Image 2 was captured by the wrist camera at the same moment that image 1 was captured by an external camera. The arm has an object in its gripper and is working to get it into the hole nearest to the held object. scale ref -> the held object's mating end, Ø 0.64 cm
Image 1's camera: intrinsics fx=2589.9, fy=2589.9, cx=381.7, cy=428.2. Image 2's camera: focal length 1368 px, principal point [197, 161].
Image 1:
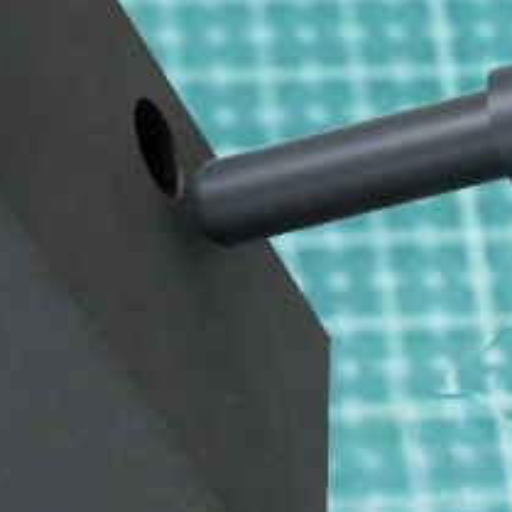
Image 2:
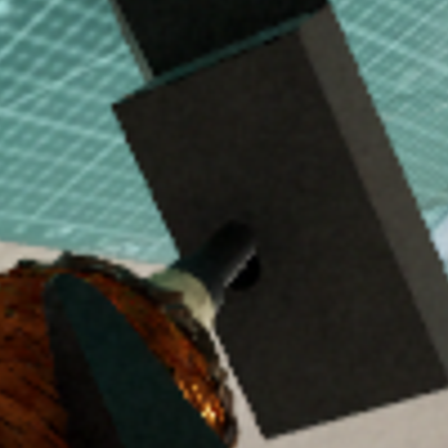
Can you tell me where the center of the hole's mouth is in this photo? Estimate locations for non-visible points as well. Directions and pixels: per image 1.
[159, 148]
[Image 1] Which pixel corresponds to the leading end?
[205, 207]
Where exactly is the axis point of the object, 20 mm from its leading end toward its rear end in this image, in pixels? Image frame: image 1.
[467, 140]
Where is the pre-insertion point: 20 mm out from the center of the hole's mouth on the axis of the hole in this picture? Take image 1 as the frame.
[416, 61]
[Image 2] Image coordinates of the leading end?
[237, 239]
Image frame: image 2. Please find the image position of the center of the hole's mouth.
[237, 266]
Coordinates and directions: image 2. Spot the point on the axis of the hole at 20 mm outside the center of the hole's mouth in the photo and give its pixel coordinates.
[195, 316]
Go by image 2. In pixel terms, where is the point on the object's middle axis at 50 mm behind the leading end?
[126, 359]
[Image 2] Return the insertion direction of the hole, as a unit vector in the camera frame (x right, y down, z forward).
[0.32, -0.28, 0.91]
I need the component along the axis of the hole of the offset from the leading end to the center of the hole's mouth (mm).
1.7 mm
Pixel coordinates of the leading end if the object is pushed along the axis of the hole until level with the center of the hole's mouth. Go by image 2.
[240, 236]
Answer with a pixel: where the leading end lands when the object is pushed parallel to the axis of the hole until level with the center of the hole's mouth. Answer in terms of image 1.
[184, 214]
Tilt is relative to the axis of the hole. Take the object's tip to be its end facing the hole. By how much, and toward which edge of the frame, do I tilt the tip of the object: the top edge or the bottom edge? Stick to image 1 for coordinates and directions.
3.6° toward the bottom edge
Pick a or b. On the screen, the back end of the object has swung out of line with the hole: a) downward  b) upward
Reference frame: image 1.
a
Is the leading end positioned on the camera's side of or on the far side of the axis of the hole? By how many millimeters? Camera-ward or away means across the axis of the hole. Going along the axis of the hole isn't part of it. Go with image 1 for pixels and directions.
far side, 0.5 mm
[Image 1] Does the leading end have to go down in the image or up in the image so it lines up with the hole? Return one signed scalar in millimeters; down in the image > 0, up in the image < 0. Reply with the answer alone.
-5.1
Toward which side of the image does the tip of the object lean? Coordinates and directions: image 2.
Left
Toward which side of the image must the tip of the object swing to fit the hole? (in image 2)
Right
